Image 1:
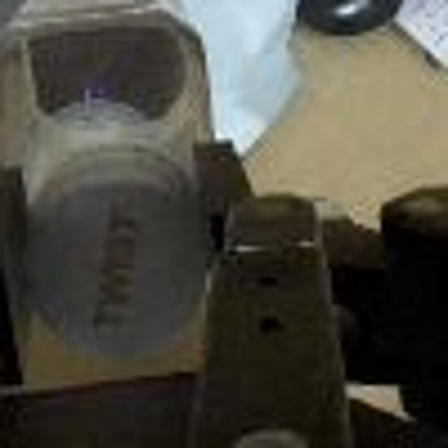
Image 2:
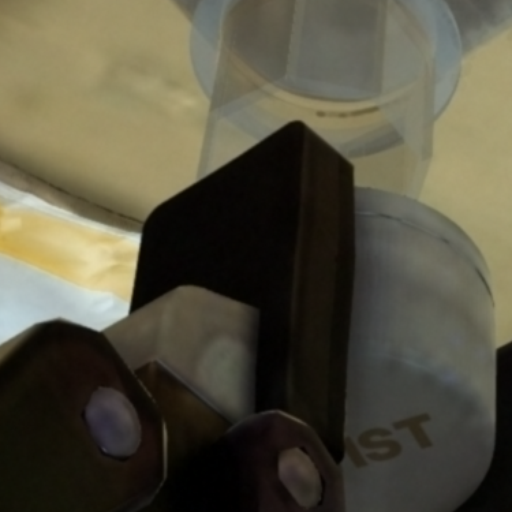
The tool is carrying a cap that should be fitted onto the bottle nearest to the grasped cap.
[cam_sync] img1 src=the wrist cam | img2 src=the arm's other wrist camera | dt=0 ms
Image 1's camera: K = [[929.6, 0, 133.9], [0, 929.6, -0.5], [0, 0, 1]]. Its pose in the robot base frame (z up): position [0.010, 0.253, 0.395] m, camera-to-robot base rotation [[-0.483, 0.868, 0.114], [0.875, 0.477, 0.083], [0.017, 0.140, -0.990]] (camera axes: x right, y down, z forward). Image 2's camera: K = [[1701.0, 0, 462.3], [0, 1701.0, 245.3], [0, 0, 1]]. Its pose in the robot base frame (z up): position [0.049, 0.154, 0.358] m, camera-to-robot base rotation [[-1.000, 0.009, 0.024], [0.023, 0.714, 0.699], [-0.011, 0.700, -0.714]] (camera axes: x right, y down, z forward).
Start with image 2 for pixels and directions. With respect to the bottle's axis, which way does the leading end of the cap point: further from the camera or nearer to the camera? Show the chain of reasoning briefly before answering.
Leading end at (342, 301)
10 mm back along its center line: (342, 369)
If it were straight, that would be at (336, 372)
The difference has a component of 3.1 px nearer to the camera
At about 6.52 px/mm, that's 3.1 / 6.52 = 0.5 mm
Its tail end leans asin(0.5 / 10) = 3° that way, so its leading end points further from the camera
Answer: further

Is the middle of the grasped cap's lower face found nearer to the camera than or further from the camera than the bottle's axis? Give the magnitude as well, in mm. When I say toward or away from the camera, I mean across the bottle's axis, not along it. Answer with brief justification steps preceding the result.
Image 2: leading end at (342, 301), bottle at (312, 168)
Image 1: leading end at (118, 229), bottle at (93, 206)
Let g be the gap along the axis, d the offset away from image 2's camera, and s the offset to the right in image 2
s ≈ 4.7 mm
In image 2 it looks 13.6 mm out along the axis: 0.67 g + 0.74 d - 0.01 s = 13.6
In image 1 it looks 4.8 mm across the axis (right is positive): 0.84 d + 0.55 s = 4.8
Solving: g = 17.5 mm, d = 2.6 mm
Answer: further, 2.6 mm

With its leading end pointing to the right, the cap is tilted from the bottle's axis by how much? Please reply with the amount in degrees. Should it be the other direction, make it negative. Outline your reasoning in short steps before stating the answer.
Leading end at (342, 301)
10 mm back along its center line: (342, 369)
If it were straight, that would be at (336, 372)
The difference has a component of 5.6 px to the right
At about 9.88 px/mm, that's 5.6 / 9.88 = 0.6 mm
Its tail end leans asin(0.6 / 10) = 3° that way, so its leading end points to the left
Answer: -3
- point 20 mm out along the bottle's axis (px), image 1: (90, 246)
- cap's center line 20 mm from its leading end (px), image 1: (117, 268)
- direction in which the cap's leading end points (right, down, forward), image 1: [-0.01, -0.07, 1.00]
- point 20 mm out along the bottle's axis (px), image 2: (297, 297)
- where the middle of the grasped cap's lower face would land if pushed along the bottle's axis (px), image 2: (352, 190)
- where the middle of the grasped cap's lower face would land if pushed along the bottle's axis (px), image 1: (118, 196)
